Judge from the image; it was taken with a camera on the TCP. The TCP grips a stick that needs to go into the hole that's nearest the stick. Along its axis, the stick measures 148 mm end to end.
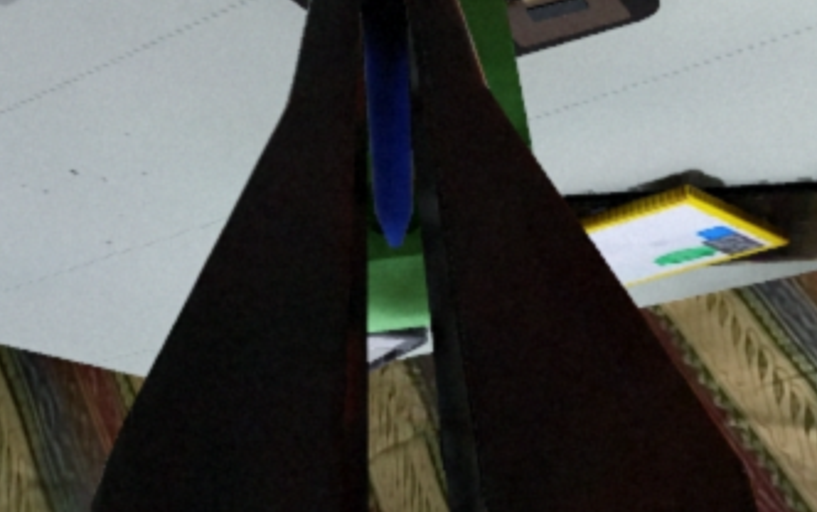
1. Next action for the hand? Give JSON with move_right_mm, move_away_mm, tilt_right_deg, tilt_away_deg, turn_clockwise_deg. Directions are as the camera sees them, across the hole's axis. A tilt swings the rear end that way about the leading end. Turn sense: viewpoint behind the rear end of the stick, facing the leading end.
{"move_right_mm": -0.3, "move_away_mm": 8.4, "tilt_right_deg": 1, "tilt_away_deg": -8, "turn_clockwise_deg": 0}
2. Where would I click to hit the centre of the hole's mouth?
(393, 204)
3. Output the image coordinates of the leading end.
(395, 244)
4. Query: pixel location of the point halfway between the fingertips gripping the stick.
(385, 0)
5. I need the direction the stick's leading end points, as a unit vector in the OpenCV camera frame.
[0.06, 0.49, 0.87]
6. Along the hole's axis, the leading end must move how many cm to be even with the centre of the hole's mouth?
0.36 cm
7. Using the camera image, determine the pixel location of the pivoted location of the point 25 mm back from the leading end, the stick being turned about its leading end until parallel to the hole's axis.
(395, 187)
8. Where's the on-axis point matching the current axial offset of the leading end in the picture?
(393, 196)
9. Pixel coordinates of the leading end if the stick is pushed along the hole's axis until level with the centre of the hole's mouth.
(395, 251)
